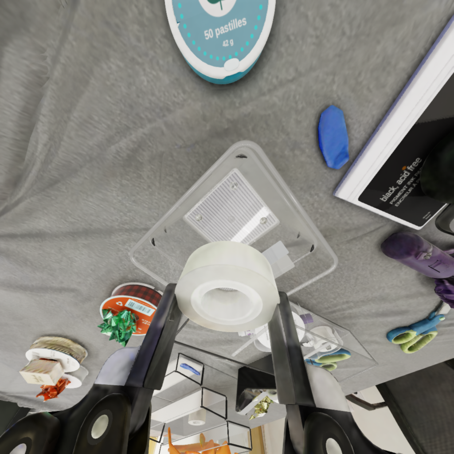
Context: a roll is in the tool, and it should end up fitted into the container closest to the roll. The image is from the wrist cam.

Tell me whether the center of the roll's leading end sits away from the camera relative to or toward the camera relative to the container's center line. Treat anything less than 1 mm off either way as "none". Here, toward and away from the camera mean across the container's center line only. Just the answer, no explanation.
away

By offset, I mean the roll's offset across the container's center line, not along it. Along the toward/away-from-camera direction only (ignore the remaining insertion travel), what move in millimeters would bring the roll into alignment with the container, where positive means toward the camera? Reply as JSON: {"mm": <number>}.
{"mm": 6.5}

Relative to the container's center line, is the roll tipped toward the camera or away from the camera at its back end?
away

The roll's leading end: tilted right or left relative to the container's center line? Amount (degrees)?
5° right

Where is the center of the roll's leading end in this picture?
(227, 276)

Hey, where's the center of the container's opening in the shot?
(235, 261)

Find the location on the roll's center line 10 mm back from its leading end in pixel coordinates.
(226, 290)

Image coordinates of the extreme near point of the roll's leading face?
(225, 240)

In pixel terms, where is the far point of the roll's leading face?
(230, 302)

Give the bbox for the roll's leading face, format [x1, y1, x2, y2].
[185, 240, 272, 302]

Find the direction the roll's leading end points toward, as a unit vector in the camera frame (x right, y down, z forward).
[0.07, -0.48, 0.87]

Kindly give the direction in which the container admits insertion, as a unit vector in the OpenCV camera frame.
[-0.01, -0.42, 0.91]

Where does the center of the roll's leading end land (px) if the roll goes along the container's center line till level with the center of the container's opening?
(227, 270)

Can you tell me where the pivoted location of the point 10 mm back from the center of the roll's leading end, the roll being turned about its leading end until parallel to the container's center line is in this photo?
(228, 289)
